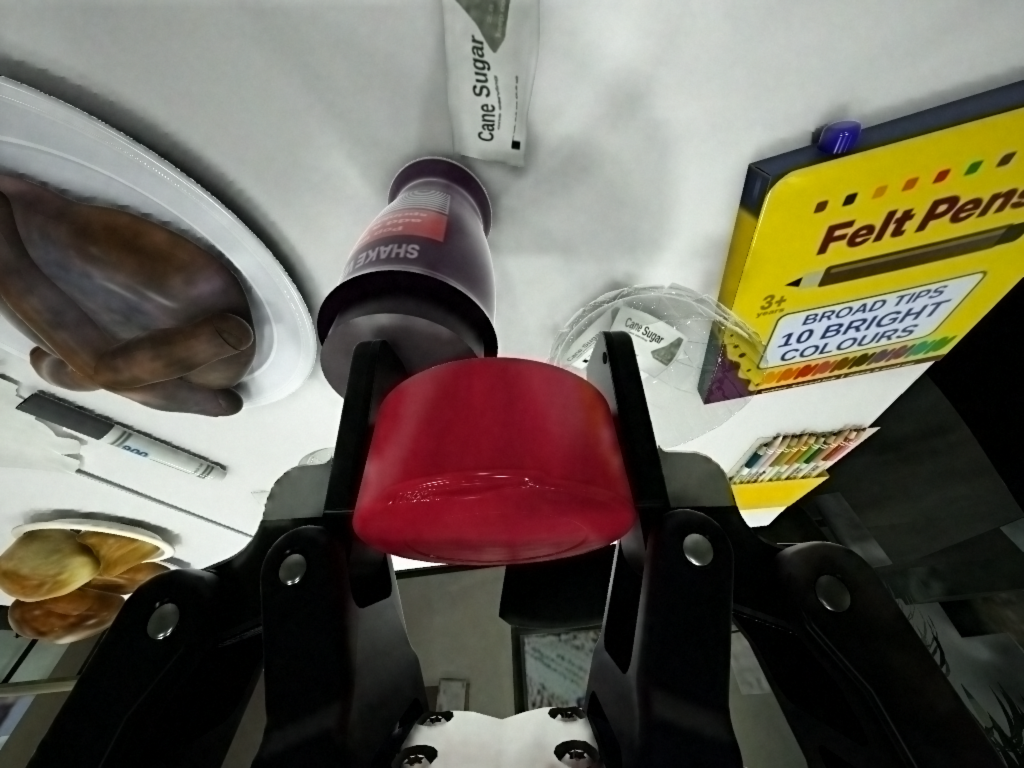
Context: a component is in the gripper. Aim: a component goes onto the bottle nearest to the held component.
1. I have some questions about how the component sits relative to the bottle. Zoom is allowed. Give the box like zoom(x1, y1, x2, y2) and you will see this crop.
zoom(230, 50, 860, 680)
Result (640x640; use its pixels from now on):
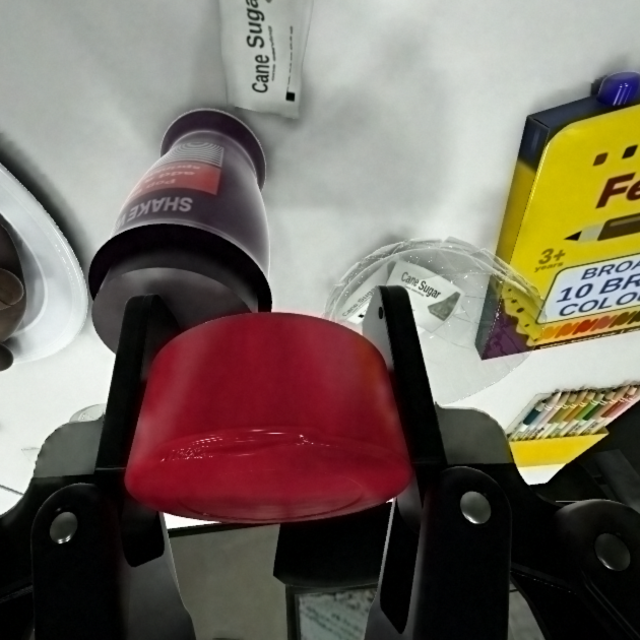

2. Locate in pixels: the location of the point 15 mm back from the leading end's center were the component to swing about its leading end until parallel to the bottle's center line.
(272, 457)

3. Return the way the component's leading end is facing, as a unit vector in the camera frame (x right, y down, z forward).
[-0.04, -0.78, 0.63]

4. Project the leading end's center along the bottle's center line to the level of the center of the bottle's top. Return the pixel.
(268, 318)

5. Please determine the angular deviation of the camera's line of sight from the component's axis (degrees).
59

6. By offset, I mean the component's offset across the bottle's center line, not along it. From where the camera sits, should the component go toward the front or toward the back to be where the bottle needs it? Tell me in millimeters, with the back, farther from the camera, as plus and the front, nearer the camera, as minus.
+8.8 mm

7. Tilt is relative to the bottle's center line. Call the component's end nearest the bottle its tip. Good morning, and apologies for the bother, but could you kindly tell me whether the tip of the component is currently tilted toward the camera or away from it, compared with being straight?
Toward

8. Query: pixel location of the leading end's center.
(270, 389)

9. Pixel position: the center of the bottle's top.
(178, 332)

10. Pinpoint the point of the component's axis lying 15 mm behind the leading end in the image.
(271, 458)

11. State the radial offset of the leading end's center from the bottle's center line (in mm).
24.5
